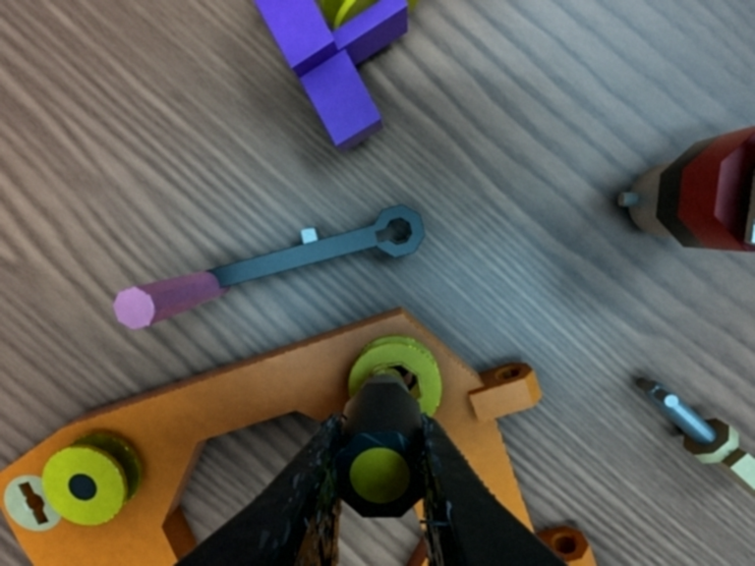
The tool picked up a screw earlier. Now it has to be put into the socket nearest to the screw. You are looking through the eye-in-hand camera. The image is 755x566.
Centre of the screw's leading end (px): [385, 378]
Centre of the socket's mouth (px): [394, 388]
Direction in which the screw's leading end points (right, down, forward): [0.04, -0.15, 0.99]

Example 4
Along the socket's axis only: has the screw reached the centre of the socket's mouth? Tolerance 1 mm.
No
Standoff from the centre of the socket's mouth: 4.1 mm
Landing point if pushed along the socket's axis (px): [385, 373]
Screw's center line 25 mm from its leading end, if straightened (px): [382, 412]

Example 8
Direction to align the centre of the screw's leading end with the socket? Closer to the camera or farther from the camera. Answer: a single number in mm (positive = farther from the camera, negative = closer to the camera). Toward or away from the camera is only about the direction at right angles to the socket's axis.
5.5

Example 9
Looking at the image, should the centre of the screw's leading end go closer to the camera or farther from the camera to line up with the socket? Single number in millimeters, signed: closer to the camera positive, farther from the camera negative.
-5.5

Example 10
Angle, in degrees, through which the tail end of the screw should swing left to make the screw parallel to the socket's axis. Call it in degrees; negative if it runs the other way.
1
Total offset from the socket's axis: 6.6 mm
